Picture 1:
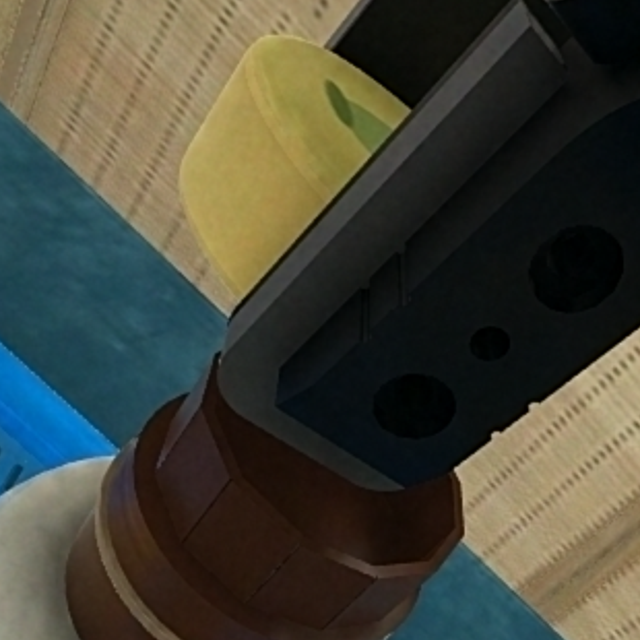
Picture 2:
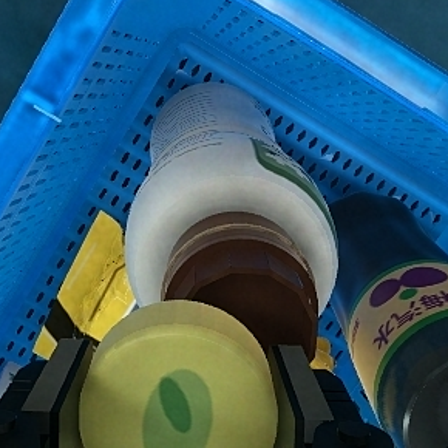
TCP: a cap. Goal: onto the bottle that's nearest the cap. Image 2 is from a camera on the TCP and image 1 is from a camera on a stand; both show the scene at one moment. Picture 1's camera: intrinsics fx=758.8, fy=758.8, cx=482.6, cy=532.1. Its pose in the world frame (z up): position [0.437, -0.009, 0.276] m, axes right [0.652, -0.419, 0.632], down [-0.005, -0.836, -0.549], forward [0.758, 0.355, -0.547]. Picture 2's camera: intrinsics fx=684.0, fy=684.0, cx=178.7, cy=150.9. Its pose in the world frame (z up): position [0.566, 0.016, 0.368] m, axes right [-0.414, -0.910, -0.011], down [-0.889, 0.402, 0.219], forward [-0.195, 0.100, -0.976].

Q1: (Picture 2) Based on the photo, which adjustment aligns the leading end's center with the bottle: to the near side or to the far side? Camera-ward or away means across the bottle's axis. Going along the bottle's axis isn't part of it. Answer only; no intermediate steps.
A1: Near side
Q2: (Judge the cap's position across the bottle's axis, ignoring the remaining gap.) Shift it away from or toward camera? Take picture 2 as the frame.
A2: Toward
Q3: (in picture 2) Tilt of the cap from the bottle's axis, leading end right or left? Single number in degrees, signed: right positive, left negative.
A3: 1
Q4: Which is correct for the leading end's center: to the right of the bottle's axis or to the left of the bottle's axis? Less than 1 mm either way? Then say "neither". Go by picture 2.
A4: Left
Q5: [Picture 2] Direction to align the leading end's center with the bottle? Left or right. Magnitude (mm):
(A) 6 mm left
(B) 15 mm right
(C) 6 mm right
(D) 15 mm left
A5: B
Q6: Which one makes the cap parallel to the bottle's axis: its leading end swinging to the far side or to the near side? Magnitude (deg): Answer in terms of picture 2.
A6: Near side, 4 degrees
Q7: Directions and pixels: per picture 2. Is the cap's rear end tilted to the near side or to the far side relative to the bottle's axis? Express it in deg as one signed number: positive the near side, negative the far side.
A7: 4
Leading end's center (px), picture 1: (341, 285)
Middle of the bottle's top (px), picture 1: (348, 450)
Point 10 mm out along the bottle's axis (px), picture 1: (398, 393)
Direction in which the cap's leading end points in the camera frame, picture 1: [-0.67, 0.54, 0.50]
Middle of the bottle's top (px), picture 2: (245, 335)
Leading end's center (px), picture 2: (179, 384)
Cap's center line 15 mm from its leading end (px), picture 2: (177, 422)
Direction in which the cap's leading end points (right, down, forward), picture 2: [0.03, -0.16, 0.99]
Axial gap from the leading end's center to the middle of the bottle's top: 9 mm
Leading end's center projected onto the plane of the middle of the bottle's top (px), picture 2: (180, 361)
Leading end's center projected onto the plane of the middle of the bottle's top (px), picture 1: (300, 342)
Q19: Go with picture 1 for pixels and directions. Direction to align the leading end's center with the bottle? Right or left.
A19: Right
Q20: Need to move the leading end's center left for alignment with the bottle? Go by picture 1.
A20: No
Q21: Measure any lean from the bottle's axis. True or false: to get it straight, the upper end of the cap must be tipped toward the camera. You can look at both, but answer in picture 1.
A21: True
